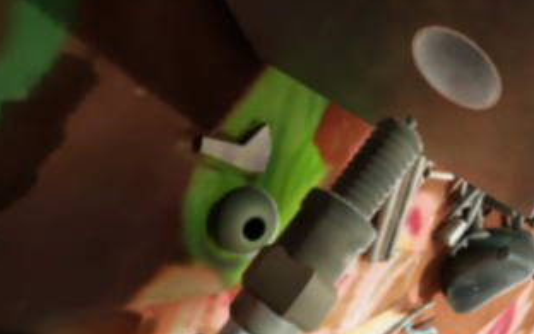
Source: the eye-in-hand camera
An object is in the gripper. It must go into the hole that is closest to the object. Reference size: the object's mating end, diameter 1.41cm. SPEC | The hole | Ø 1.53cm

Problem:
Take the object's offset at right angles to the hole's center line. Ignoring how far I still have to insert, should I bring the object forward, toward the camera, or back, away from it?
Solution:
I should bring it forward.
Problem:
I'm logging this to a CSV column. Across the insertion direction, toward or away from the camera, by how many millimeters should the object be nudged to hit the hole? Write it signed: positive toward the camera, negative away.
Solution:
5
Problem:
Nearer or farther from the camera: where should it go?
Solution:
nearer
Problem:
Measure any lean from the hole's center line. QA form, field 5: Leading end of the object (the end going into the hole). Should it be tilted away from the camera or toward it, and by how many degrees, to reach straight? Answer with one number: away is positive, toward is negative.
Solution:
-3°
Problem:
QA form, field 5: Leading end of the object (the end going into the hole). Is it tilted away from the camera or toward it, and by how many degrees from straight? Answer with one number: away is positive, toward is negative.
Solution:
3°
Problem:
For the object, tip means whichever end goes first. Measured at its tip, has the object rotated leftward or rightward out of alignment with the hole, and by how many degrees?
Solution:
Leftward, 3°
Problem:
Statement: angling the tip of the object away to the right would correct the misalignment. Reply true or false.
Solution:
true
